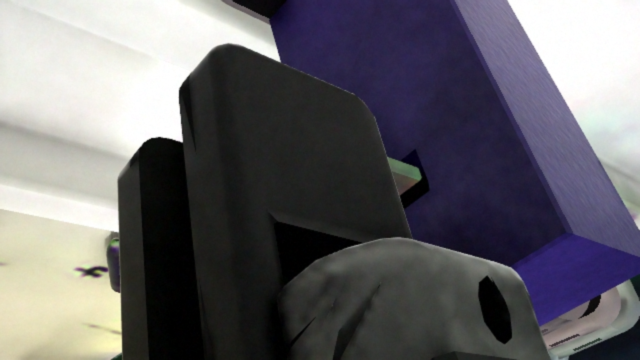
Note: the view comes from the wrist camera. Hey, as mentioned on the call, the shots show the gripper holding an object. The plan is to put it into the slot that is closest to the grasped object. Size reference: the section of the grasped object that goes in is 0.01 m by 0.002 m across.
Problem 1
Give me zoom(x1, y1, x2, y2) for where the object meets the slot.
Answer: zoom(280, 60, 560, 340)
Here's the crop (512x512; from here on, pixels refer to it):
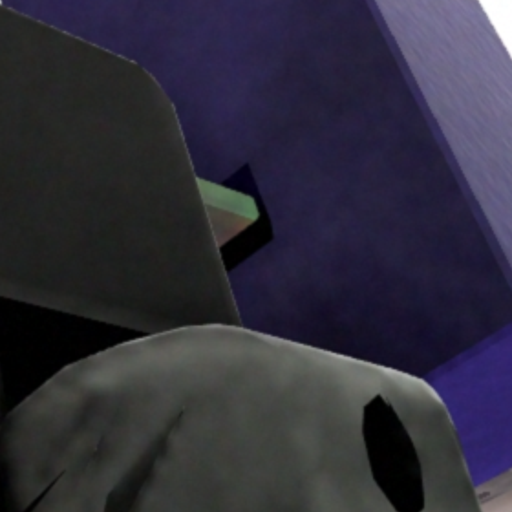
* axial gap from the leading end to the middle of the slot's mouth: 5.0 mm
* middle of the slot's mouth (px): [193, 250]

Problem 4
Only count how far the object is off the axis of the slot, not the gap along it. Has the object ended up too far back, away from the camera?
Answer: No
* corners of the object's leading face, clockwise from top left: [159, 268], [252, 197], [260, 219], [166, 290]
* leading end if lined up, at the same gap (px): [150, 237]
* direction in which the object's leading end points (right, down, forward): [0.74, 0.22, 0.63]
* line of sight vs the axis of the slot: 44 deg
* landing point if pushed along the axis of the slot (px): [251, 258]
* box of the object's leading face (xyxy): [159, 197, 260, 290]
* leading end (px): [208, 244]
